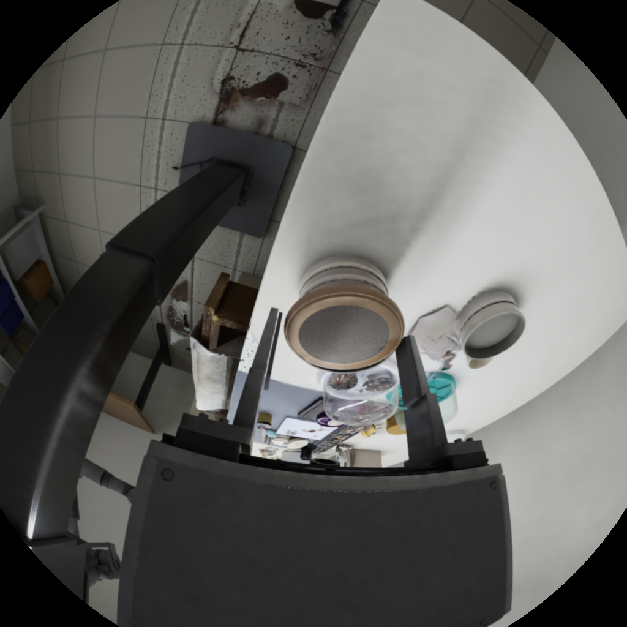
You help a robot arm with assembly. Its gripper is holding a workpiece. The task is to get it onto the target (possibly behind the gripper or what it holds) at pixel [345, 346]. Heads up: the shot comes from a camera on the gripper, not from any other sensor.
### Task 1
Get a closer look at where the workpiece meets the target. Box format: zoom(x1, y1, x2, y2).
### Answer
zoom(210, 190, 430, 410)
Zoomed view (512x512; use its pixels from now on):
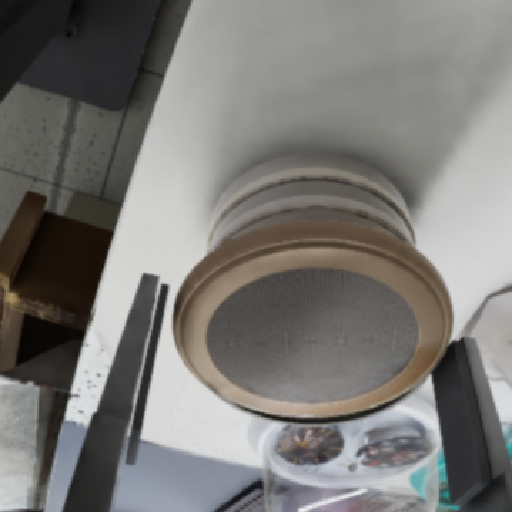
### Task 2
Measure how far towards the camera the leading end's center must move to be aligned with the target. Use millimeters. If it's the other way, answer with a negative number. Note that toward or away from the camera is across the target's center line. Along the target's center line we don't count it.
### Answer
-16.1
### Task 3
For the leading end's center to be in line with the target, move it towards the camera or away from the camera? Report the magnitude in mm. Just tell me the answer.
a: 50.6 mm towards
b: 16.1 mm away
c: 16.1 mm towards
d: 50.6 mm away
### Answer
b
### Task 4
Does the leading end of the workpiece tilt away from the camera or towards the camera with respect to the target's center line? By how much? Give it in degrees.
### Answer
0°
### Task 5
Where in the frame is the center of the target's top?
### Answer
x=316, y=364
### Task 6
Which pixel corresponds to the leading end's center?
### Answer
x=312, y=329
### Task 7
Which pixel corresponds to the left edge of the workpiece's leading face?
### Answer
x=175, y=333
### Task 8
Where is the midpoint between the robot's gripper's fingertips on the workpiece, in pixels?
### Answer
x=311, y=330
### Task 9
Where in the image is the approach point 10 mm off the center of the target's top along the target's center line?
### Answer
x=316, y=393
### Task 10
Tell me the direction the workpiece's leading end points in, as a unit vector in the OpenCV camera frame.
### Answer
[0.05, -0.71, 0.70]
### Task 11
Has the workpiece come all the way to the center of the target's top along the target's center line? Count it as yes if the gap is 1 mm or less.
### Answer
yes
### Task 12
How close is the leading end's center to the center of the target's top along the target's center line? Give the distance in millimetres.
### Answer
0.9 mm
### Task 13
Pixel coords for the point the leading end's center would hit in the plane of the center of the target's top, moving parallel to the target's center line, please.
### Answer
x=312, y=326
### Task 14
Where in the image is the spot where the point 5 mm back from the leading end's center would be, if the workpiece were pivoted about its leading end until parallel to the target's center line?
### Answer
x=313, y=344
